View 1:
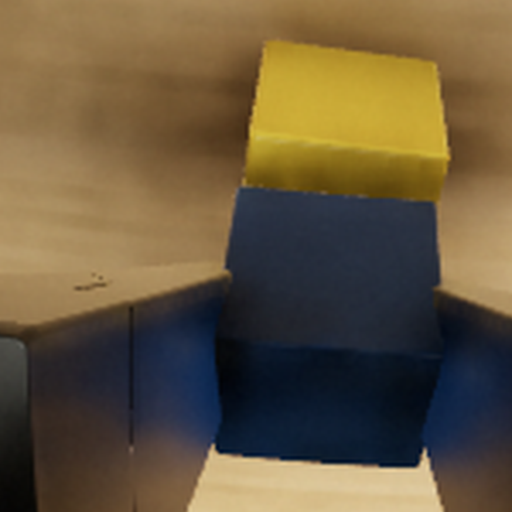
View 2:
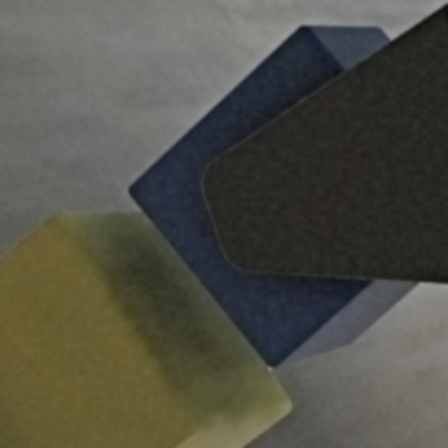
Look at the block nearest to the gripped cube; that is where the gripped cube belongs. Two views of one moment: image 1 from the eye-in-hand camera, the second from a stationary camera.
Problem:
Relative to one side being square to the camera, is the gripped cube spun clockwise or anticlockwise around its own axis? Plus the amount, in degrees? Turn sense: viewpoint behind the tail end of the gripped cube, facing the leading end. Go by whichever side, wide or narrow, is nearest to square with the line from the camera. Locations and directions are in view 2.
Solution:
10° clockwise
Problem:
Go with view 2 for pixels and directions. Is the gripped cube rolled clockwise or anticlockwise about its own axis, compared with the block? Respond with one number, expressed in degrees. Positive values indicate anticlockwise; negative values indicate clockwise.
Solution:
3
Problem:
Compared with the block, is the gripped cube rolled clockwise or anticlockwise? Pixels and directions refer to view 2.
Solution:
anticlockwise
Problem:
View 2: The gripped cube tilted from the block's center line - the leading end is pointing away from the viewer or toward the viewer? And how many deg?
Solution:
1° toward
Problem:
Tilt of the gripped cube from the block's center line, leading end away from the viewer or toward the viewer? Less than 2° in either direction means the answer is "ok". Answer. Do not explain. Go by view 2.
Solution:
ok
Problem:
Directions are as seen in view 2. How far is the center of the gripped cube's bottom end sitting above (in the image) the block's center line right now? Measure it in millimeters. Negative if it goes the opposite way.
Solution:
-0.4
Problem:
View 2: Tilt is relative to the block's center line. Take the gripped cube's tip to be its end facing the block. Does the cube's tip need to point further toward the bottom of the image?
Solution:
No
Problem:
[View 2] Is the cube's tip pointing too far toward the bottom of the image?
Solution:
Yes
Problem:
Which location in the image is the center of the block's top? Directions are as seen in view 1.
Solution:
(336, 224)
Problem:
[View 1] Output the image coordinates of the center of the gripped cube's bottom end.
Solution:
(330, 257)
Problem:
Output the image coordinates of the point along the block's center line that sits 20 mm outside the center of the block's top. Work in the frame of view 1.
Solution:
(334, 323)
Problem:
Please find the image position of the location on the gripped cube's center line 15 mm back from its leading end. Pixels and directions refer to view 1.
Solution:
(326, 341)
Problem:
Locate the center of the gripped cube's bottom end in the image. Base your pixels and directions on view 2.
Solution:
(238, 271)
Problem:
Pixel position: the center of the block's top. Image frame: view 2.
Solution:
(181, 311)
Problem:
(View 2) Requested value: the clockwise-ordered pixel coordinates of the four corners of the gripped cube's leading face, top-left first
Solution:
(121, 190), (210, 179), (348, 347), (269, 372)
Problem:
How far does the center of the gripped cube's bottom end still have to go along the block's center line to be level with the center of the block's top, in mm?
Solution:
7.6 mm
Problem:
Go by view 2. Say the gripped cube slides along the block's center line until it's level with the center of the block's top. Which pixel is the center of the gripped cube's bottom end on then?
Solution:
(185, 312)
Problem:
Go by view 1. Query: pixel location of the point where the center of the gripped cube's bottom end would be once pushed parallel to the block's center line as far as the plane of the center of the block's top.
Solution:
(331, 222)
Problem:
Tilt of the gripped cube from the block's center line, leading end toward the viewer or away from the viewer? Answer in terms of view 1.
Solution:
toward
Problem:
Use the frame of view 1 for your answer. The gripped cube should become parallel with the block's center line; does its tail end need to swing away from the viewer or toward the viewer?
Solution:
toward
